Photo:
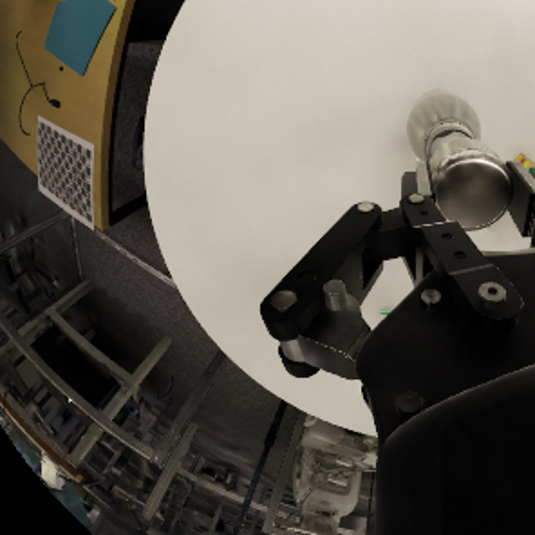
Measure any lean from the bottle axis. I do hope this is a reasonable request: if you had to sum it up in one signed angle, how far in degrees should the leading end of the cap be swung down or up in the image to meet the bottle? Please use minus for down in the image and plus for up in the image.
-8°

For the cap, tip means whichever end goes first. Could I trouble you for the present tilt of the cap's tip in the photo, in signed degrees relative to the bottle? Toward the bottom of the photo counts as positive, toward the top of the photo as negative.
-8°

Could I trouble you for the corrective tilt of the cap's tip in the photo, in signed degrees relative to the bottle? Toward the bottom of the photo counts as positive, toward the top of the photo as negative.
+8°

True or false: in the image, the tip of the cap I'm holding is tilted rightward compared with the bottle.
False

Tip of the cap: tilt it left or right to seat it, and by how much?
Right by 4°

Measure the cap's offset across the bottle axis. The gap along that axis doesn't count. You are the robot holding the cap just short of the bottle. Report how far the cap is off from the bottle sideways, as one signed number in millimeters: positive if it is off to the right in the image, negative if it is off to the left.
+2 mm

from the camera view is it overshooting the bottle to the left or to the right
to the right

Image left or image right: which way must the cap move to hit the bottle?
Image left
